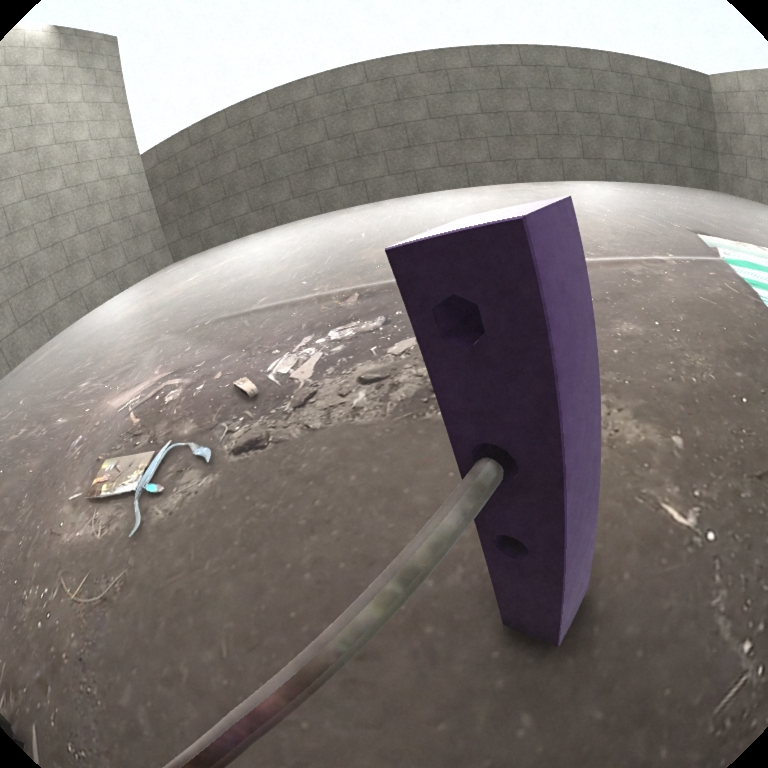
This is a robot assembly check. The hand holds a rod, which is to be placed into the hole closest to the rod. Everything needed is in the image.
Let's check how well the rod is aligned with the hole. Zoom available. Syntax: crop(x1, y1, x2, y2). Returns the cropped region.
crop(440, 390, 560, 510)
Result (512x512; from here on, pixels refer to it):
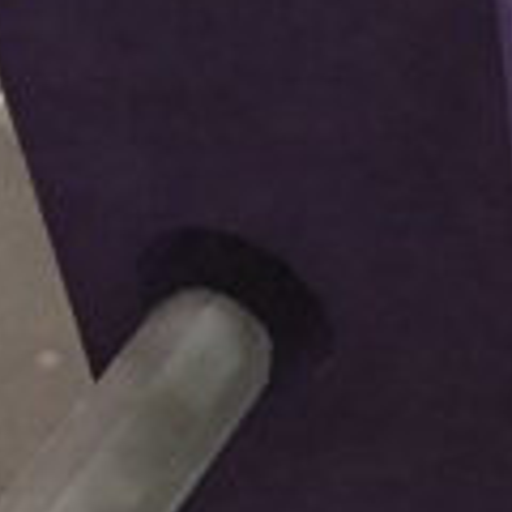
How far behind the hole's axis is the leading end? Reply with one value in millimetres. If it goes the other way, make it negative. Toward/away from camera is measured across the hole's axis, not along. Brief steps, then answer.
Leading end at (229, 319), hole at (232, 313)
Gap along the axis ≈ 0.6 mm
Pushed straight in, it lands at (234, 311)
Its miss has a component of 2.3 px toward the viewer
Scale that way ≈ 10.9 px/mm
Offset = 2.3 / 10.9 = 0.2 mm
=> -0.2
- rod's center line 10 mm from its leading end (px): (134, 450)
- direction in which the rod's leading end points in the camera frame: [0.65, -0.56, 0.51]
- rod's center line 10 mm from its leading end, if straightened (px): (138, 445)
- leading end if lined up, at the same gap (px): (227, 320)
